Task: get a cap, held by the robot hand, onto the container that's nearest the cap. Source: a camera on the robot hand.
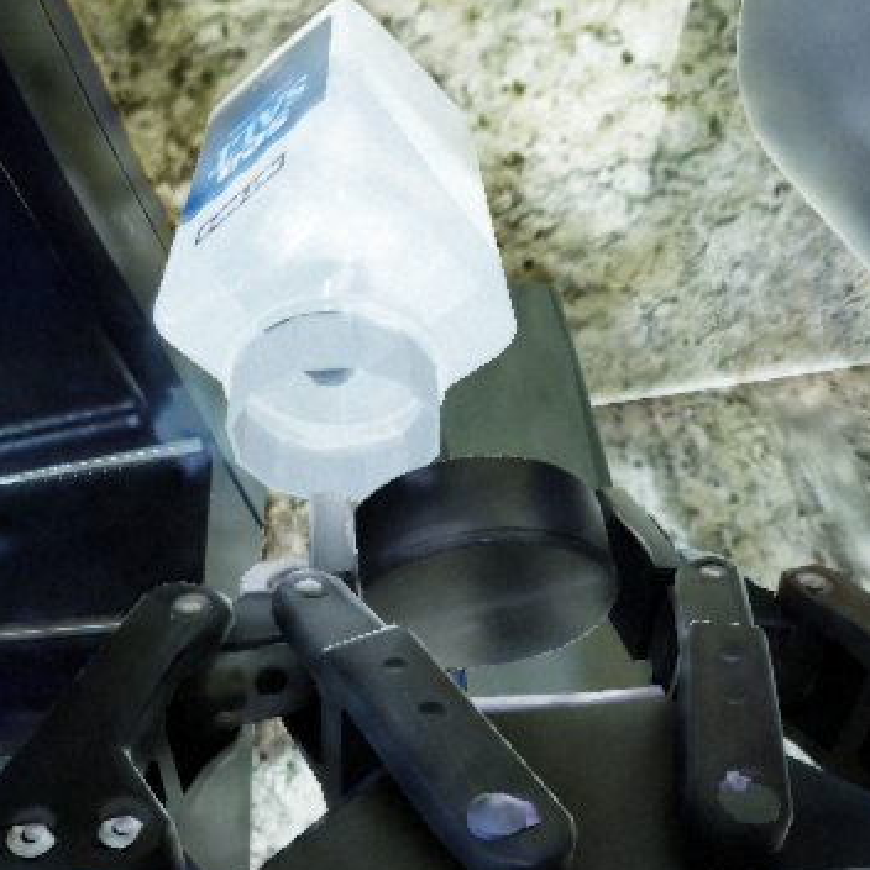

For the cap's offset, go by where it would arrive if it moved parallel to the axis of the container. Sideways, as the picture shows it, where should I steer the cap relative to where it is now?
Further left

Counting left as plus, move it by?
29.4 mm

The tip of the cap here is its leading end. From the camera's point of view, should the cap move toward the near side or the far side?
Toward the near side.

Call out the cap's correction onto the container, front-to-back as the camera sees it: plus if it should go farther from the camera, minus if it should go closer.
-3.8 mm
